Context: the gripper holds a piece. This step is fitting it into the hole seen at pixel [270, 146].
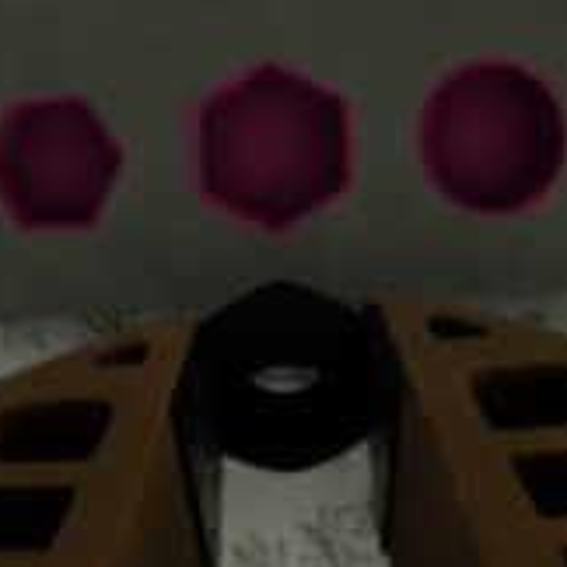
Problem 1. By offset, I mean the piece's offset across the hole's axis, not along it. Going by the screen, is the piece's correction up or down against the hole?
The correction is up on the screen.
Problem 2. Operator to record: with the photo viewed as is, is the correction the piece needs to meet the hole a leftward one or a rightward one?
Leftward
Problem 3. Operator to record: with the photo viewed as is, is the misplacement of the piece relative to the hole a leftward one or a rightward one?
Rightward
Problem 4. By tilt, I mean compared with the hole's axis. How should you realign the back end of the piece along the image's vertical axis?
Tilt it up
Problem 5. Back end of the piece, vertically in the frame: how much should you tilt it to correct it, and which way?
21°, up
